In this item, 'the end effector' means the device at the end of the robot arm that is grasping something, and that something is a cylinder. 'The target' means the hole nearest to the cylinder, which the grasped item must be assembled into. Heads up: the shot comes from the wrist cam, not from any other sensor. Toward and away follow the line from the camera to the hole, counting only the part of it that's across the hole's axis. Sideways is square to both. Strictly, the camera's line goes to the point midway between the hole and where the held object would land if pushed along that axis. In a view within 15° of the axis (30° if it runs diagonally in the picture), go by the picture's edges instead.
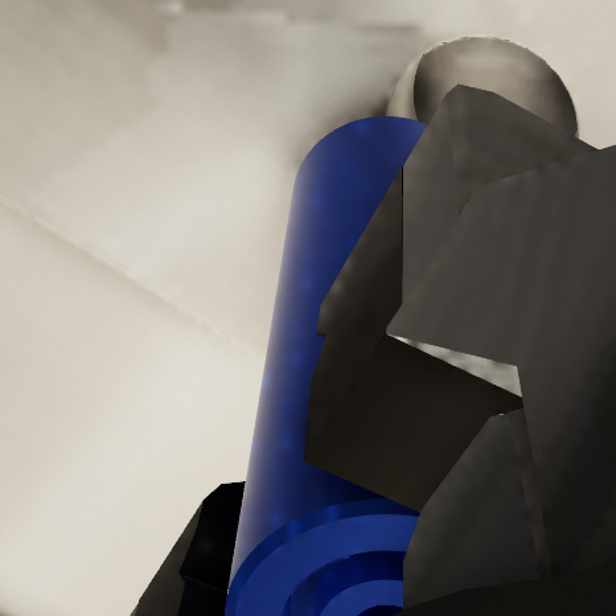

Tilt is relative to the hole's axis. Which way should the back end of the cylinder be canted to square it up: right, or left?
It should be canted left.

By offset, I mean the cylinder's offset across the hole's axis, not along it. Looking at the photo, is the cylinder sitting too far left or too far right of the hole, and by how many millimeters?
Too far left, 4.3 mm

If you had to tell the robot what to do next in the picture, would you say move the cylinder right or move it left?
I'd say move it right.

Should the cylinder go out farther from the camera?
No

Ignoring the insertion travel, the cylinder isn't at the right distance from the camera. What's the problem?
It's too far from the camera.

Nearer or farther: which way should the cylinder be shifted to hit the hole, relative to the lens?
Nearer
